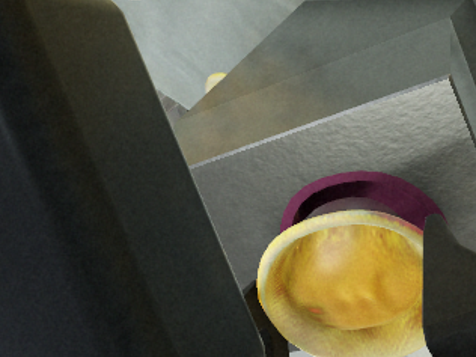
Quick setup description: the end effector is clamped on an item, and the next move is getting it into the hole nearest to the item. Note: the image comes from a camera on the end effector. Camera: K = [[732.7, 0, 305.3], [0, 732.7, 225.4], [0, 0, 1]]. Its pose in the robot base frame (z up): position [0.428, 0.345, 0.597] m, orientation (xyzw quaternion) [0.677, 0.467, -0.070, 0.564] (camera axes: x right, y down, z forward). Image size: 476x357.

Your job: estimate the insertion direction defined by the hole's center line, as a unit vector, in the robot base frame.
[0.00, -0.61, -0.79]
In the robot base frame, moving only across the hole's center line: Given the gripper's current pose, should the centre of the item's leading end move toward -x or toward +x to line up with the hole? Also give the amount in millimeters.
+x, 6.5 mm
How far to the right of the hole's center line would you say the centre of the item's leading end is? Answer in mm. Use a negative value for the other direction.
-3.1
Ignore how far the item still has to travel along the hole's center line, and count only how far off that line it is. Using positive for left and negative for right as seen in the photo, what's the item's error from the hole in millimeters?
+3.1 mm
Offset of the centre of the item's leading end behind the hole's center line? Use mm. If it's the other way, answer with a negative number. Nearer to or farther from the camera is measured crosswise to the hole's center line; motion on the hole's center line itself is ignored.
-5.8
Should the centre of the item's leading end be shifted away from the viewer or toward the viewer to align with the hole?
away
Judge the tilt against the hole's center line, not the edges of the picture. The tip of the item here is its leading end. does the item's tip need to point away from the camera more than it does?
no
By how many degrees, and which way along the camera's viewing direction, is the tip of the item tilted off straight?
3° away from the camera
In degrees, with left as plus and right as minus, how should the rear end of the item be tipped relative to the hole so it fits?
+6°
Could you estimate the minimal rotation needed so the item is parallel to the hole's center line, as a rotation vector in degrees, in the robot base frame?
[7, -1, 1]
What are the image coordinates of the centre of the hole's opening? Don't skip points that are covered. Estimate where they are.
(364, 244)
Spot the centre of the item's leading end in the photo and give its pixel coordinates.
(353, 241)
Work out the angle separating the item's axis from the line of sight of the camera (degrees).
36°
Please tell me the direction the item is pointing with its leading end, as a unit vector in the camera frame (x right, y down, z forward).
[0.04, -0.57, 0.82]
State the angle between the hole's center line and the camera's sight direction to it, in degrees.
38°
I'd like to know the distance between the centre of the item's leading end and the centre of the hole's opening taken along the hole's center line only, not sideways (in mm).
6.8 mm
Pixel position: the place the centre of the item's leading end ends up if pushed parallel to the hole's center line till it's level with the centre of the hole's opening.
(356, 227)
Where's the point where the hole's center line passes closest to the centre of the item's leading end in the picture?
(361, 259)
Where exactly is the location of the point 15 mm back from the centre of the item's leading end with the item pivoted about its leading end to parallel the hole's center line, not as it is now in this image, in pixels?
(348, 276)
